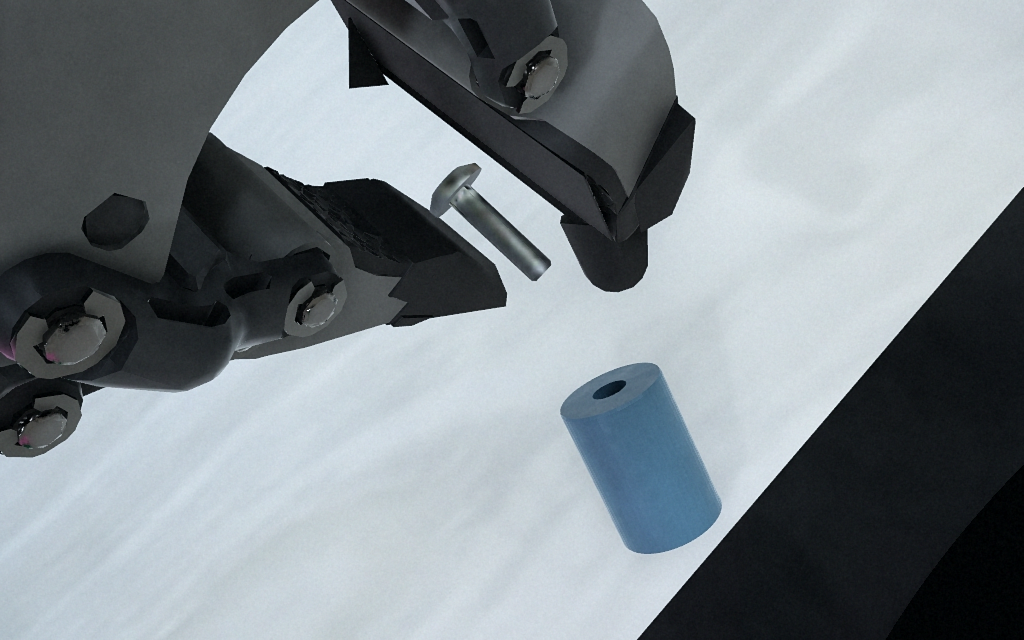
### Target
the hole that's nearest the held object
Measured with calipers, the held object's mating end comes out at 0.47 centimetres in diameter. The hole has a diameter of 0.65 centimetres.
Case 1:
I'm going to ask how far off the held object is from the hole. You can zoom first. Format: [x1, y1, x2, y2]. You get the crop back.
[320, 70, 730, 480]
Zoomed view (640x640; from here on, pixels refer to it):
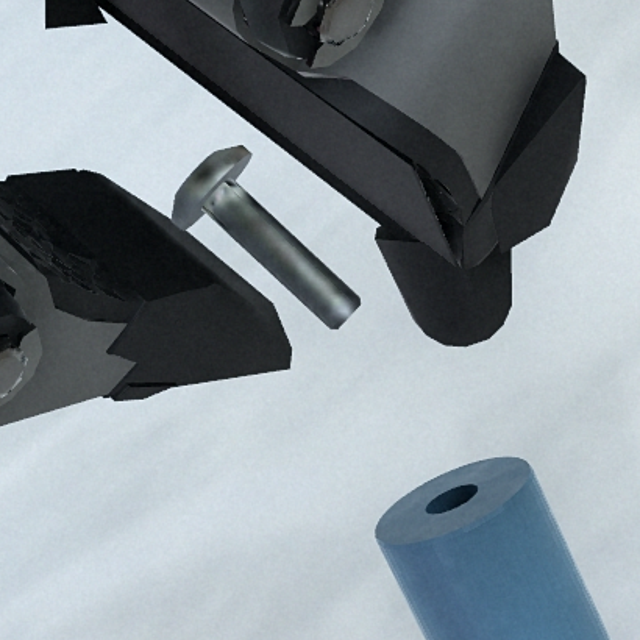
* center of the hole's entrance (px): (451, 499)
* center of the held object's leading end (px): (349, 317)
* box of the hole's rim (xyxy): [425, 484, 478, 514]
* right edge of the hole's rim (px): (478, 486)
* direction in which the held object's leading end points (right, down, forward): [0.73, 0.68, 0.02]
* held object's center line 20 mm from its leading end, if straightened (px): (269, 150)
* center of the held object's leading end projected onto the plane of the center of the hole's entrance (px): (438, 503)
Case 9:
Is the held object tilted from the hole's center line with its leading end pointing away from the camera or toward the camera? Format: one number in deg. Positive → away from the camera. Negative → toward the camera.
-10
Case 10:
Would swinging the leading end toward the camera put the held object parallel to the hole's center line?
no
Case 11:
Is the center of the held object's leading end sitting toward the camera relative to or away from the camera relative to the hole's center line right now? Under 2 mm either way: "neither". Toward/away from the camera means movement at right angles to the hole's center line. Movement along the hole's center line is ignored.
neither
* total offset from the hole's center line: 0.17 cm
